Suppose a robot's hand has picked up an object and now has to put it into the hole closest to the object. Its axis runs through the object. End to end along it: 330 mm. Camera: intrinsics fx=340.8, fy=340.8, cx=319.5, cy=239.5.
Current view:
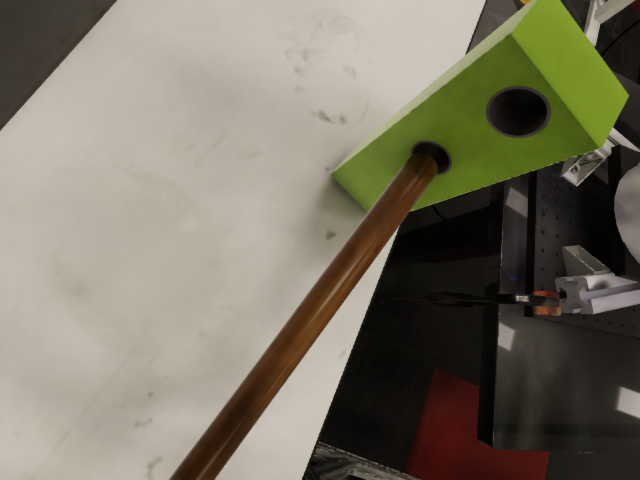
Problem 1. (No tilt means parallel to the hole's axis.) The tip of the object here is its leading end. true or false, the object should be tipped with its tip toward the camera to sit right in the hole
true
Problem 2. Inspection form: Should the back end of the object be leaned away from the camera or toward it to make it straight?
The back end should be leaned 4° away from the camera.
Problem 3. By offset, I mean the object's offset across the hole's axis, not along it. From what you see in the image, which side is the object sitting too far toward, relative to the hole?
The left
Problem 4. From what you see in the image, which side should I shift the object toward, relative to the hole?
The right
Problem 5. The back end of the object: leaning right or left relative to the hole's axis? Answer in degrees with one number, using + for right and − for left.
+1
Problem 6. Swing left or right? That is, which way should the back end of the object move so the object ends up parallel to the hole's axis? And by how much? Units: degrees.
Left, 1°
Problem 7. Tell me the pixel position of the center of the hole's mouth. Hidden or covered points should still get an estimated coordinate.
(430, 158)
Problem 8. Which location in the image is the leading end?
(424, 164)
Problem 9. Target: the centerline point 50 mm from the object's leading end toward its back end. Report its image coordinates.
(372, 233)
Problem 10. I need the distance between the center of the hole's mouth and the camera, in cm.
18.9 cm
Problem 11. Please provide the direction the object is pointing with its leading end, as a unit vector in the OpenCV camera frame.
[0.59, -0.71, 0.39]
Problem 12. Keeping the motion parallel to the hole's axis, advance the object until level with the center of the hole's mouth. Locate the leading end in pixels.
(429, 157)
